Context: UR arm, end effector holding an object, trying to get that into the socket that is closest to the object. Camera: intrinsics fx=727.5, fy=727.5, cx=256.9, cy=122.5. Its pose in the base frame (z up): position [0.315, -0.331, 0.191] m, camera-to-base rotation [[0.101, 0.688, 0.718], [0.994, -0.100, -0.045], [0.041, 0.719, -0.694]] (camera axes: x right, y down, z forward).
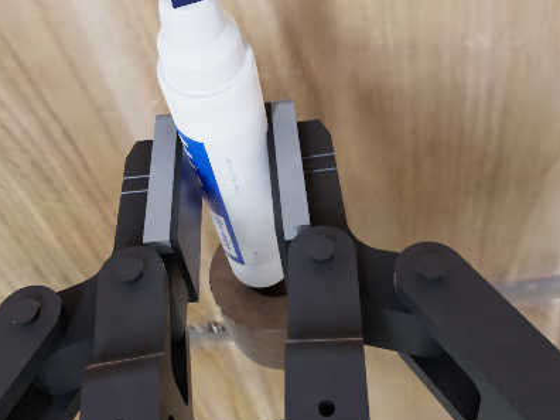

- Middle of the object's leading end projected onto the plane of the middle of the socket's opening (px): [264, 269]
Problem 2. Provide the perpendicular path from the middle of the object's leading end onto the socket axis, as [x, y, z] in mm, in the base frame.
[-0.3, 3.7, -0.4]
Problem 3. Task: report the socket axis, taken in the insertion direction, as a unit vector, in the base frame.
[1.00, 0.09, 0.00]
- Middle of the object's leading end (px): [261, 258]
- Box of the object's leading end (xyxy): [230, 230, 292, 287]
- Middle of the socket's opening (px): [276, 266]
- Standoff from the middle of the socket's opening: 6 mm
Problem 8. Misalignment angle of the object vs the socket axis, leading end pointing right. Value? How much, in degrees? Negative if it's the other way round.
-1
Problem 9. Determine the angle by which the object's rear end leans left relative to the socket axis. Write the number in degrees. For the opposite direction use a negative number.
-1
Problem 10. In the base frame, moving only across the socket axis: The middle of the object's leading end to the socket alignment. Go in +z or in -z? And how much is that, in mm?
0 mm
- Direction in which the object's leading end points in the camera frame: [0.12, 0.54, 0.83]
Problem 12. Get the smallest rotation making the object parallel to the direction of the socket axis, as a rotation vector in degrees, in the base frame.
[1, -10, 4]
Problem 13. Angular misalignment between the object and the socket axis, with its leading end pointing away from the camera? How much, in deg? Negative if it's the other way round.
11
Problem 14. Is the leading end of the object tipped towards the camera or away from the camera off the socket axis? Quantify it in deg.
11° away
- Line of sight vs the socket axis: 34°
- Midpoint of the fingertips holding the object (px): [231, 155]
